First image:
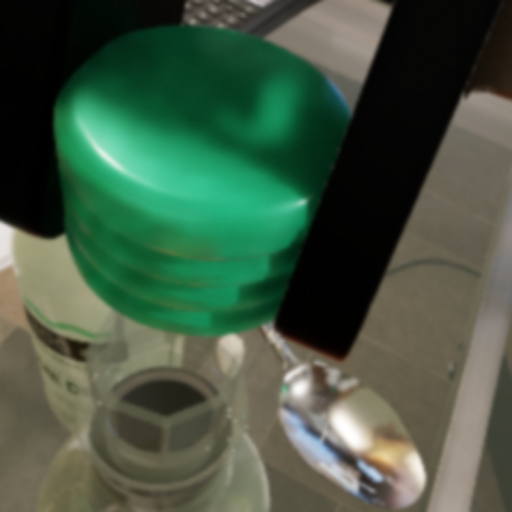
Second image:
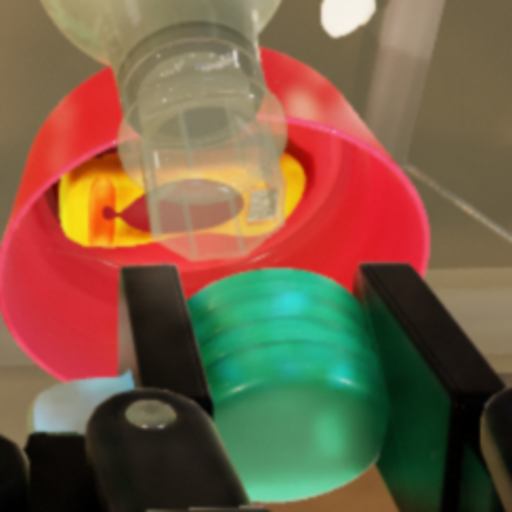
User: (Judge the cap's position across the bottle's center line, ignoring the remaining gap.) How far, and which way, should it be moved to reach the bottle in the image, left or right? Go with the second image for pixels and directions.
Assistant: 2.3 mm left

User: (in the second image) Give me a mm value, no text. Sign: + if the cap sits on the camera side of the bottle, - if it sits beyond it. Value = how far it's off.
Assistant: 1.5
